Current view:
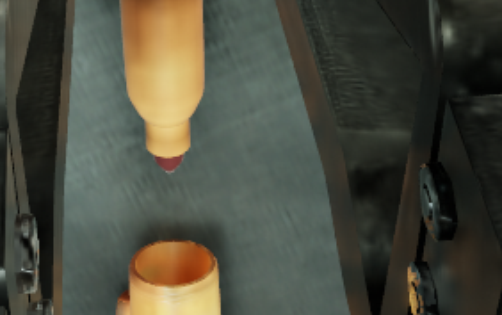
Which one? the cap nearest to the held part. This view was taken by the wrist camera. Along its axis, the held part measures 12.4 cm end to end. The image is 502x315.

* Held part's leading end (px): (169, 171)
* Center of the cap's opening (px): (172, 262)
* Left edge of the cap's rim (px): (134, 264)
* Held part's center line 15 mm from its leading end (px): (165, 82)
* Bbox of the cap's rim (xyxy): [135, 241, 211, 285]
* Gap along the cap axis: 14.5 mm
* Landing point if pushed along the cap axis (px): (174, 263)
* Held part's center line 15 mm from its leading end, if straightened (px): (164, 73)
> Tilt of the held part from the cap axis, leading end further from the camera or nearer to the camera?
Further
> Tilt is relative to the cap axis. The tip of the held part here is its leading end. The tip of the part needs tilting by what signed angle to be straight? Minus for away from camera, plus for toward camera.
+9.7°
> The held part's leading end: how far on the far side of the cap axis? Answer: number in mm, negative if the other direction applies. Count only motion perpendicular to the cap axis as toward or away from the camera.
-0.2
